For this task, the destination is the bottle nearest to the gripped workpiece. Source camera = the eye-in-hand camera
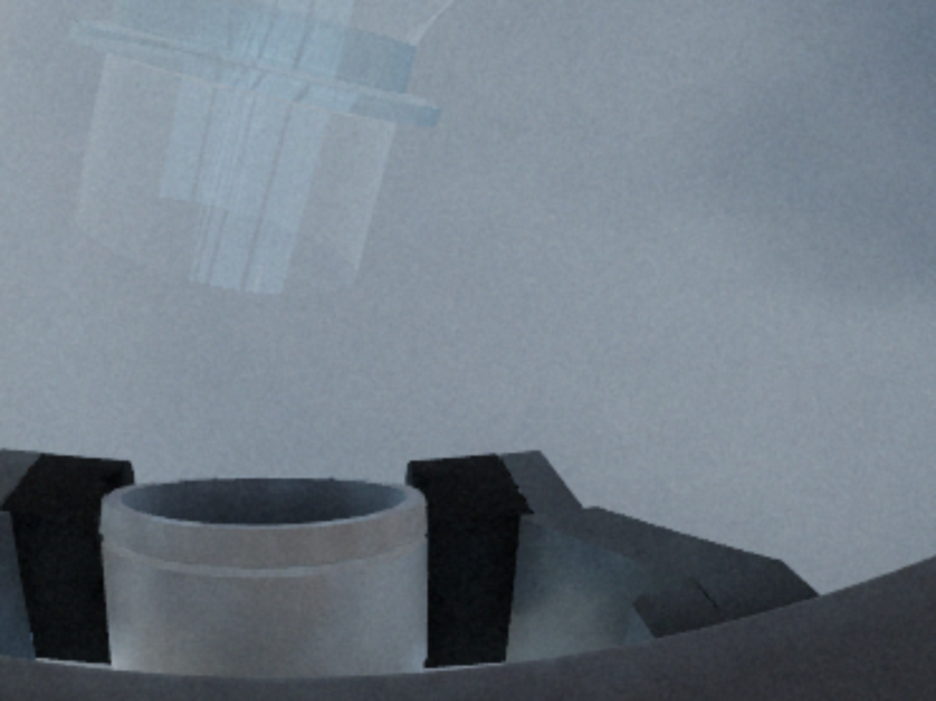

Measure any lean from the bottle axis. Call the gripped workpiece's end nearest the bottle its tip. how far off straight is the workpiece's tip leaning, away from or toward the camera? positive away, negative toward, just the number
+24°
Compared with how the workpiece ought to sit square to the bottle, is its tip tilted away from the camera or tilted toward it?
Away from the camera
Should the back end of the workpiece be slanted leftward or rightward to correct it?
It should be slanted leftward.
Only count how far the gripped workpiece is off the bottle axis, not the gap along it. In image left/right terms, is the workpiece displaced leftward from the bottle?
No
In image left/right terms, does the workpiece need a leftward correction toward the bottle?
Yes
